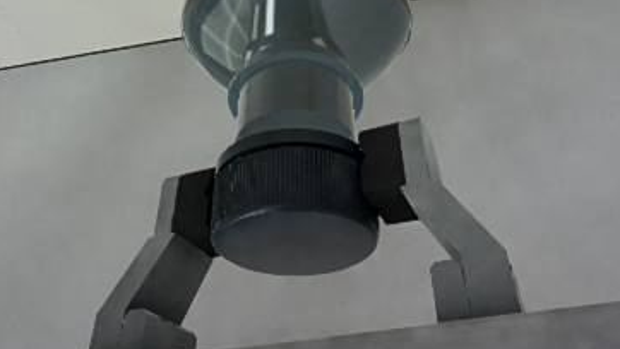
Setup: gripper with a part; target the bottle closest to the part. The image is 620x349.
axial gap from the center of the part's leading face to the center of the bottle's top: 11.0 mm

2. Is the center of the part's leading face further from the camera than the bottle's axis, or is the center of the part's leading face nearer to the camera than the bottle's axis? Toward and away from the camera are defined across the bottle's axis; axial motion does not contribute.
nearer

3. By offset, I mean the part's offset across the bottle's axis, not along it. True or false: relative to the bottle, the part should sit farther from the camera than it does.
True
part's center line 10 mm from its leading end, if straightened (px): [295, 208]
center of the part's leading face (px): [295, 173]
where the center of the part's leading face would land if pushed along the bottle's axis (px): [295, 137]

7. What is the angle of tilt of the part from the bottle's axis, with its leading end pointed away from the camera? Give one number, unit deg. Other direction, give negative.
-4

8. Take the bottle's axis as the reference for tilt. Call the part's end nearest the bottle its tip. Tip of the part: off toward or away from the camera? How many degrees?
Toward, 4°
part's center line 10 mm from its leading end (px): [295, 210]
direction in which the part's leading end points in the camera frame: [0.00, -0.77, 0.64]
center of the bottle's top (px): [295, 149]
